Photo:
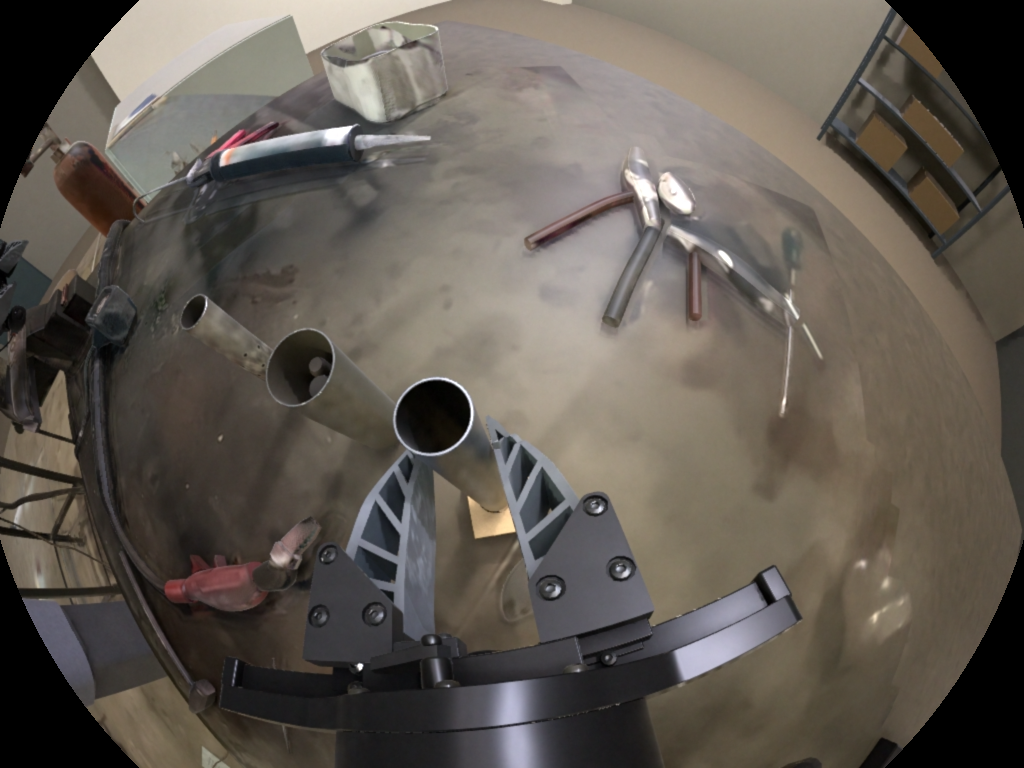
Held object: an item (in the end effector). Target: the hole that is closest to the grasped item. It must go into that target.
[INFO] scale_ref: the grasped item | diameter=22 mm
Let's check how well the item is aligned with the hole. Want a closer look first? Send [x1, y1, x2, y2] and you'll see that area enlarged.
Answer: [450, 440, 550, 540]
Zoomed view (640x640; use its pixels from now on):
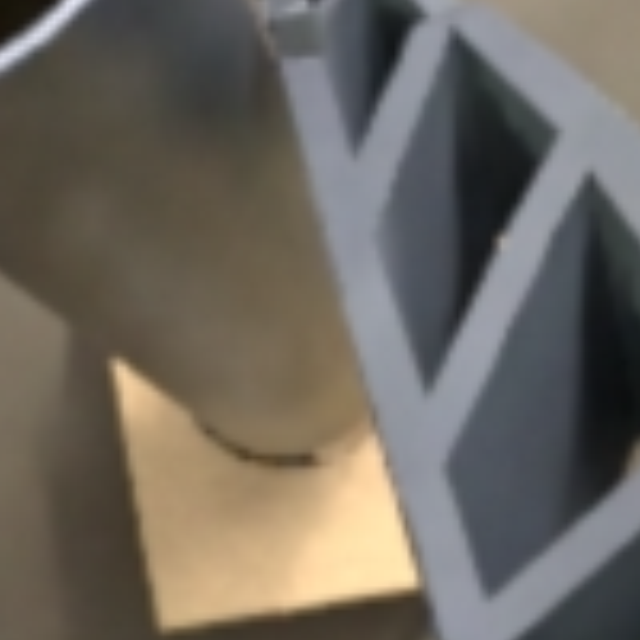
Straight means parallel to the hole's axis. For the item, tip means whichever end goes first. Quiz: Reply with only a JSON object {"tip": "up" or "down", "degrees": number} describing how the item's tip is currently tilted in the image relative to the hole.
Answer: {"tip": "down", "degrees": 6}
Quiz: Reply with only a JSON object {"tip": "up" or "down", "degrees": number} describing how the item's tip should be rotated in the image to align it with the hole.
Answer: {"tip": "up", "degrees": 6}
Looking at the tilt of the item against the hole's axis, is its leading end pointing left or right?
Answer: right
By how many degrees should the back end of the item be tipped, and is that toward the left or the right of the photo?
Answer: 4°, toward the right.
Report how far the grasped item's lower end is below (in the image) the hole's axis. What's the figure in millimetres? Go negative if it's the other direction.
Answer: -0.1
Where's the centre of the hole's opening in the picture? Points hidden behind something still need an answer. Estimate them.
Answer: [288, 353]
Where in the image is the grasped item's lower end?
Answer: [284, 352]
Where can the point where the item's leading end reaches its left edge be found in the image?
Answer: [178, 351]
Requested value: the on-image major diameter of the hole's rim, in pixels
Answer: 235
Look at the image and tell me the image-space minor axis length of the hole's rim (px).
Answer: 230
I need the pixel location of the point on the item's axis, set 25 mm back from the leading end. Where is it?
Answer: [256, 317]
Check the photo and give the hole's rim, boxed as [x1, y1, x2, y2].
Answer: [171, 238, 406, 469]
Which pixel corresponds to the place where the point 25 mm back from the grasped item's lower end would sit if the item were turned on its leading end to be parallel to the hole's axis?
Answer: [274, 346]
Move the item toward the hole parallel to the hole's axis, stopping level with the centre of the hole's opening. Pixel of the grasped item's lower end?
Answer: [285, 352]
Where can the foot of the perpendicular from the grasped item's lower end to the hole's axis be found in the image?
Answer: [286, 352]
